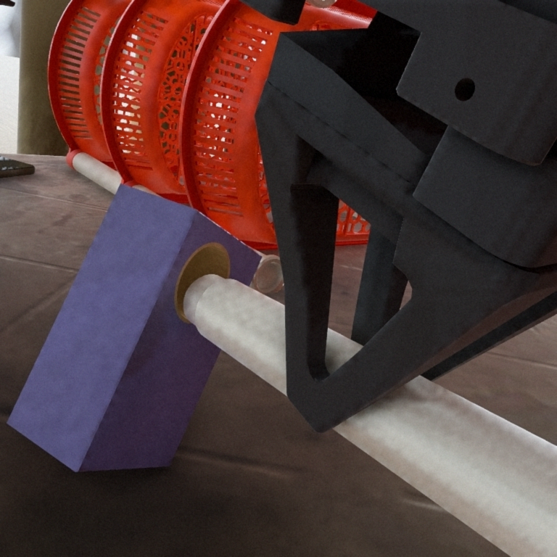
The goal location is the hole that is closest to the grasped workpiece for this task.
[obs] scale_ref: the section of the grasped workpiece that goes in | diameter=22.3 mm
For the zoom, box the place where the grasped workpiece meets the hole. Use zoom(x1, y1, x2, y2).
zoom(100, 180, 360, 440)
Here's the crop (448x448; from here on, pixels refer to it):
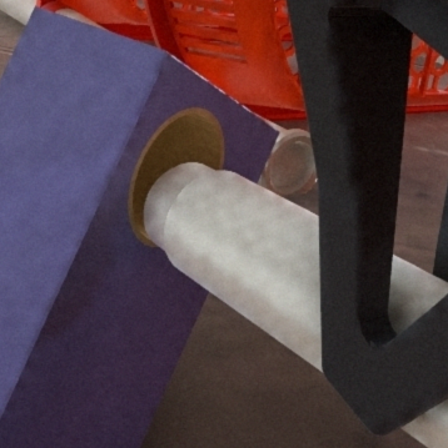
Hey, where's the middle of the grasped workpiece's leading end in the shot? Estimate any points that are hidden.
(181, 205)
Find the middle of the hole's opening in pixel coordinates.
(178, 178)
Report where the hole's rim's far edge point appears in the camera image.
(211, 192)
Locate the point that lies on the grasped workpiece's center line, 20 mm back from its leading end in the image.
(239, 240)
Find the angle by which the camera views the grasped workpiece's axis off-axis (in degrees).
40
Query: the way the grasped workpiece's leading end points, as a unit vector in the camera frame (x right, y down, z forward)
[-0.64, -0.31, 0.70]
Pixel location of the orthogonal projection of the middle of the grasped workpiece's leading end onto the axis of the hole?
(194, 184)
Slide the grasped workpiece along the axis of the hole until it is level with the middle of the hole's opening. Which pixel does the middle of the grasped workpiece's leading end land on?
(165, 198)
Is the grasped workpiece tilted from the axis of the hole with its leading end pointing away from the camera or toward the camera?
Away
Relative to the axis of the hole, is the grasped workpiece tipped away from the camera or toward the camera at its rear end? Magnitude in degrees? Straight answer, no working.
17 degrees toward
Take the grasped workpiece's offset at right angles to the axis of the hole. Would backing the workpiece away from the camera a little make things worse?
No
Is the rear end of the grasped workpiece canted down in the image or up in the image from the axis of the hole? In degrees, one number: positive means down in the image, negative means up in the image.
5
